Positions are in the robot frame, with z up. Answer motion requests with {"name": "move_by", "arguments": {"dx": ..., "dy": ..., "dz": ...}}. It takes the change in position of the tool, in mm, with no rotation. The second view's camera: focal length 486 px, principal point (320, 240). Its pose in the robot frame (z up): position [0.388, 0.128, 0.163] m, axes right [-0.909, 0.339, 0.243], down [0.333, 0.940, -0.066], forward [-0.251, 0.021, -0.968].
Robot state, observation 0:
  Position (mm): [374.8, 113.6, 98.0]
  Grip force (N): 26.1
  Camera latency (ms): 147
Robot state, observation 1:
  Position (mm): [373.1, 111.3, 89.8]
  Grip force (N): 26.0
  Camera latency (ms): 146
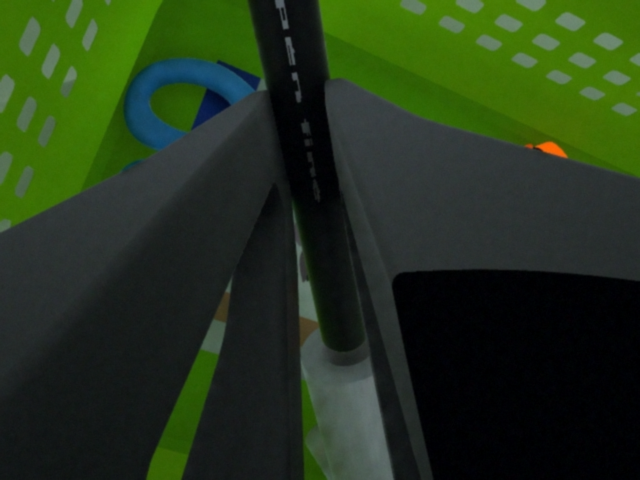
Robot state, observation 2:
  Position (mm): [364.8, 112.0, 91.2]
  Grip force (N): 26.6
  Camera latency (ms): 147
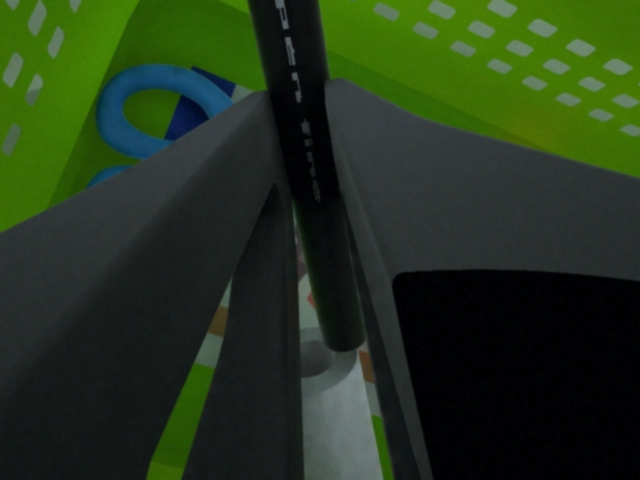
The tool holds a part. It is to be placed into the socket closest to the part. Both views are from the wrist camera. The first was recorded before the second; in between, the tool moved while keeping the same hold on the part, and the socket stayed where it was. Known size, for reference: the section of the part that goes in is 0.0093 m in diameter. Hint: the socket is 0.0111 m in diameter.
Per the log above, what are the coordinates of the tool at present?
[364.8, 112.0, 91.2]
